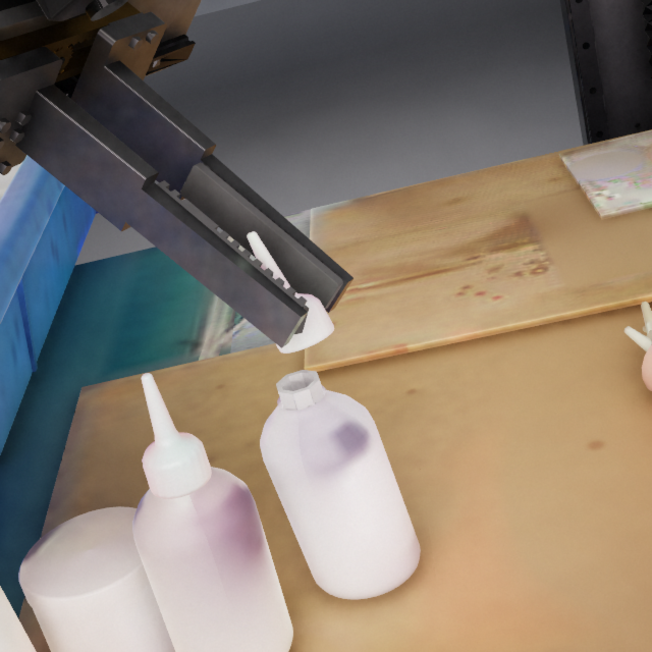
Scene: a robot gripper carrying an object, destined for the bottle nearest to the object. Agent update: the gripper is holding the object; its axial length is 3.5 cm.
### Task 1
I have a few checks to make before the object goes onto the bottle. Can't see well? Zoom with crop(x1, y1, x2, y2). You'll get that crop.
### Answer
crop(190, 180, 470, 460)
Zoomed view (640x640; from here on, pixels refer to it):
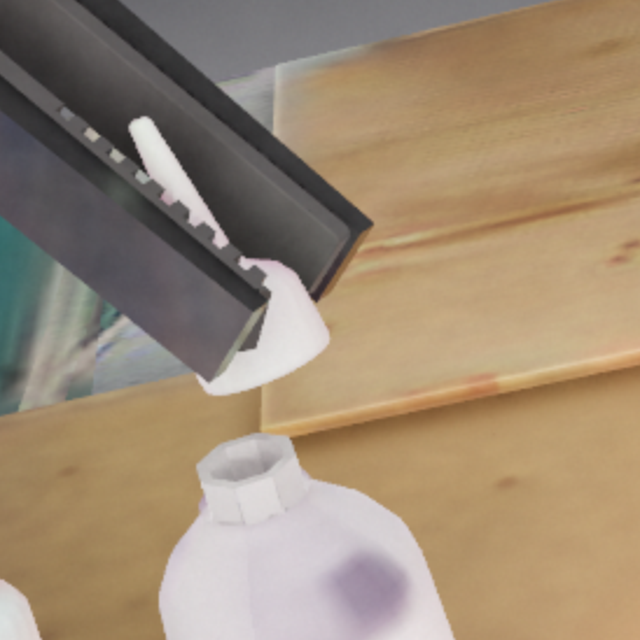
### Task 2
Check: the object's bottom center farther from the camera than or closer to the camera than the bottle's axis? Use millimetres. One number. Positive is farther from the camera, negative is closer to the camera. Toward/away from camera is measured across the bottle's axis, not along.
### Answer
4.8
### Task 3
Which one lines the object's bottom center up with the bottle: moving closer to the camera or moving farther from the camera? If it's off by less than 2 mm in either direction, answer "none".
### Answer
closer
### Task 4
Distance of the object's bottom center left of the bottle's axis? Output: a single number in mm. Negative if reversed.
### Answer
-5.9
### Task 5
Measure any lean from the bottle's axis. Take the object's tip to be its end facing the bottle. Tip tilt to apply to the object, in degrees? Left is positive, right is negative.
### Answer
+11°
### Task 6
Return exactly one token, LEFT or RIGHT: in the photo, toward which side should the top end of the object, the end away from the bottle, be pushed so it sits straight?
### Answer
RIGHT
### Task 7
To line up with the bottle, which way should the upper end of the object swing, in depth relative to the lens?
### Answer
Toward the lens
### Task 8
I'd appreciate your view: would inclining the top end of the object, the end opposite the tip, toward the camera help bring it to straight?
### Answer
Yes
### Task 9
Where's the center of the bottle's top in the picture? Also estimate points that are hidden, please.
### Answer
[245, 459]
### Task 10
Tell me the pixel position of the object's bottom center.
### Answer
[270, 367]
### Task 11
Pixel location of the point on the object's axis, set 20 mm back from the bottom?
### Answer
[197, 226]
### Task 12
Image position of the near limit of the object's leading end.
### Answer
[275, 389]
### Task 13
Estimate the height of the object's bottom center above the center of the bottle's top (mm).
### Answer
8.7
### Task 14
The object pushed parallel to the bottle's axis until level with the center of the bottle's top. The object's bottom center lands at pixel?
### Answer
[287, 428]
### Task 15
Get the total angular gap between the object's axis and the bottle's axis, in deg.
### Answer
14
